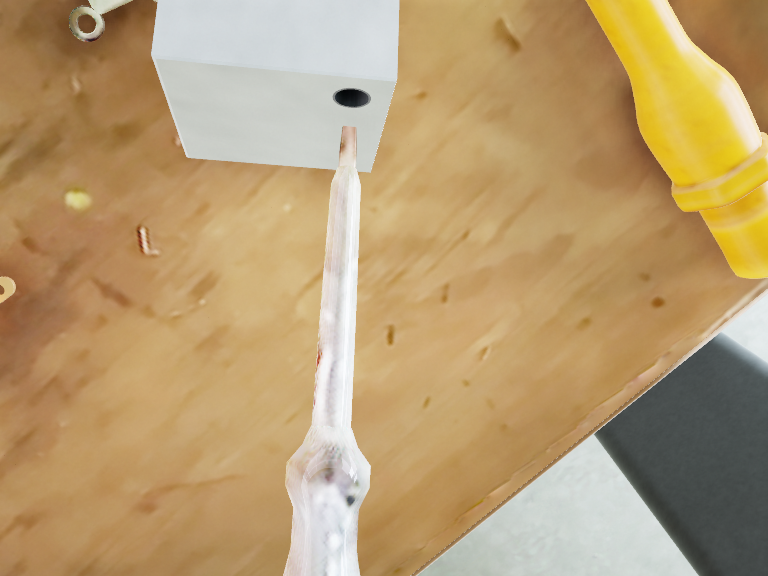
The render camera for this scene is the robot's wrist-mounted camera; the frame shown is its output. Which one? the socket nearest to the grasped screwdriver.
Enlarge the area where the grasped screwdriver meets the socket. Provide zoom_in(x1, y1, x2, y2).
zoom_in(190, 0, 520, 330)
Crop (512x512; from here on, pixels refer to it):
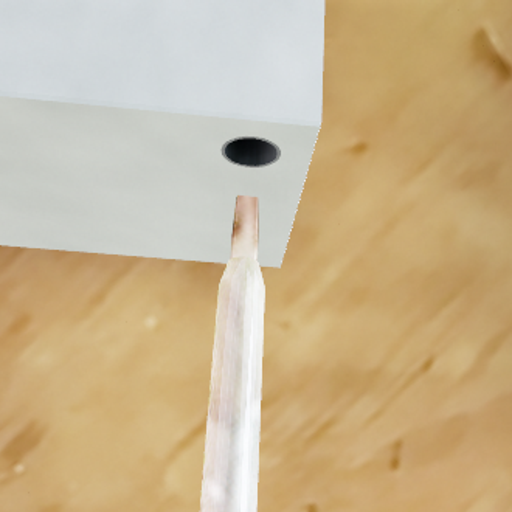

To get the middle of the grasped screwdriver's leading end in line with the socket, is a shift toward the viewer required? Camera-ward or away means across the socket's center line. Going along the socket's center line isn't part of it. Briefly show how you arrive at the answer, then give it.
Leading end at x=247, y=196, socket at x=251, y=152
Gap along the axis ≈ 9.0 mm
Pushed straight in, it lands at x=250, y=129
Its miss has a component of 23.0 px toward the viewer
Scale that way ≈ 4.17 px/mm
Offset = 23.0 / 4.17 = 5.5 mm
So: No

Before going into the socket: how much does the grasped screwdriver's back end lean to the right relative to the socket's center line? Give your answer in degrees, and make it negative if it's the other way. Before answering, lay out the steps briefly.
Leading end at x=247, y=196
30 mm back along its center line: x=232, y=440
If it were straight, that would be at x=236, y=440
The difference has a component of 4.0 px to the left
At about 8.92 px/mm, that's 4.0 / 8.92 = 0.4 mm
Its back end leans asin(0.4 / 30) = 1° that way, so its leading end points to the right
So: -1
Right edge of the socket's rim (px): x=278, y=154
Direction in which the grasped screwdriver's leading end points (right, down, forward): [0.04, -0.97, 0.24]
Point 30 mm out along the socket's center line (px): x=240, y=379
